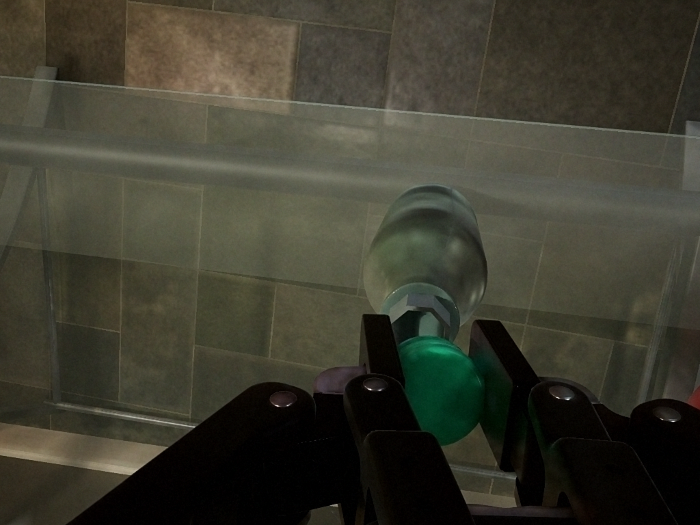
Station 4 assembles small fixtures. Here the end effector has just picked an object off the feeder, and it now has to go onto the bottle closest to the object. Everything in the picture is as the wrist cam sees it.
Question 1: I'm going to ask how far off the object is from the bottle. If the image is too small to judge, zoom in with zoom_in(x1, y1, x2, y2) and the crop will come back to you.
zoom_in(340, 270, 540, 470)
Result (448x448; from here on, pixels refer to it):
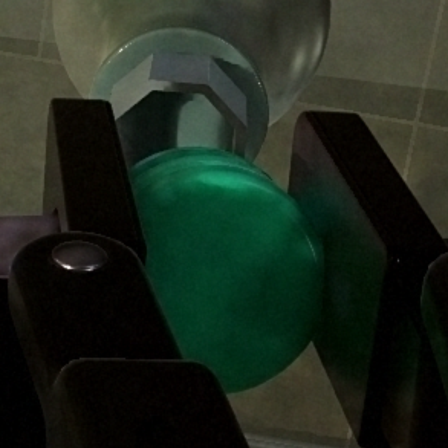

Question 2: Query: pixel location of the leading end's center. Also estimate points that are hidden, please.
(191, 249)

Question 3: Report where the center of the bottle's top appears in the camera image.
(173, 149)

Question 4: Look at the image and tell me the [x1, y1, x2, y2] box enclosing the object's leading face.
[86, 145, 295, 352]

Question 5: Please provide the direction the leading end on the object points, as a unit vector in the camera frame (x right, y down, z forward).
[-0.07, -0.08, 0.99]

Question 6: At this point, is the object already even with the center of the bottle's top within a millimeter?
No

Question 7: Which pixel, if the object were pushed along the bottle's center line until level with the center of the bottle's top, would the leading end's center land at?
(196, 180)

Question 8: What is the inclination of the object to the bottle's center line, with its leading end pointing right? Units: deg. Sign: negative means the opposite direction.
-12

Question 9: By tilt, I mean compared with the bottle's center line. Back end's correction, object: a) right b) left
b

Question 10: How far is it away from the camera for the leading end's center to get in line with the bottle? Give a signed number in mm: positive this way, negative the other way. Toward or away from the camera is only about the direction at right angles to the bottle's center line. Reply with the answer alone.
-4.1

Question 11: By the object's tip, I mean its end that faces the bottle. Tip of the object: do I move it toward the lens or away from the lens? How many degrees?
Toward the lens, 12°

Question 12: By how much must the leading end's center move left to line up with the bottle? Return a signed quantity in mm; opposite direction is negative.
3.5
